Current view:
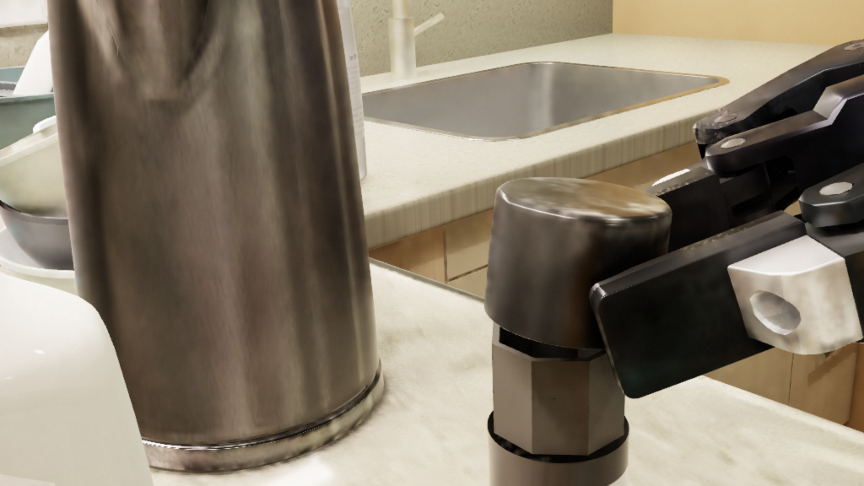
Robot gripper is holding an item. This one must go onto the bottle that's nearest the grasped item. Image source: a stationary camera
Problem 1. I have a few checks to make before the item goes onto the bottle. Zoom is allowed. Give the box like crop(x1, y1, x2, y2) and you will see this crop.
crop(390, 170, 700, 480)
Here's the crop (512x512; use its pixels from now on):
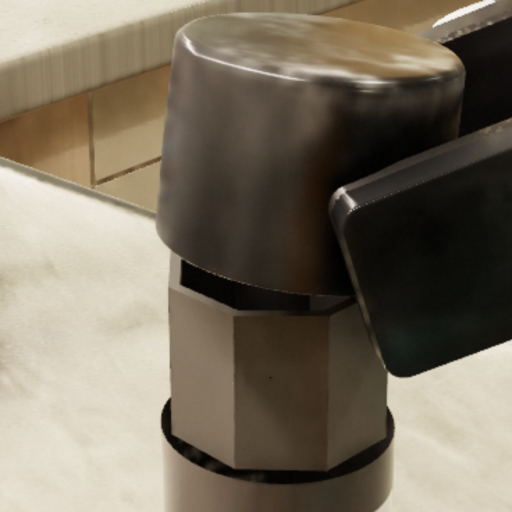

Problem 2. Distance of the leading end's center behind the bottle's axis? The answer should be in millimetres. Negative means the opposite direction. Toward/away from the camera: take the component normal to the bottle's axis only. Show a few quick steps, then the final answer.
Leading end at [296, 242], bottle at [276, 267]
Gap along the axis ≈ 6.3 mm
Pushed straight on, it lands at [295, 290]
Its miss has a component of 22.4 px toward the viewer
Scale that way ≈ 3.53 px/mm
Offset = 22.4 / 3.53 = 6.3 mm
Answer: -6.3

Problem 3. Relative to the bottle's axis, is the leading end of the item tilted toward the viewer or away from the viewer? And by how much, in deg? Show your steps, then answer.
Leading end at [296, 242]
20 mm back along its center line: [317, 79]
If it were straight, that would be at [297, 81]
The difference has a component of 3.1 px away from the viewer
At about 2.68 px/mm, that's 3.1 / 2.68 = 1.2 mm
Its back end leans asin(1.2 / 20) = 3° that way, so its leading end points toward the viewer
Answer: Toward, 3°

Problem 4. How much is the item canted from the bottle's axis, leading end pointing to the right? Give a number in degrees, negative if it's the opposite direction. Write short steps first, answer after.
Leading end at [296, 242]
20 mm back along its center line: [317, 79]
If it were straight, that would be at [297, 81]
The difference has a component of 20.3 px to the right
At about 8.87 px/mm, that's 20.3 / 8.87 = 2.3 mm
Its back end leans asin(2.3 / 20) = 7° that way, so its leading end points to the left
Answer: -7
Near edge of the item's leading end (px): [297, 298]
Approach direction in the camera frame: [0.04, 0.94, 0.33]
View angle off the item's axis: 70°
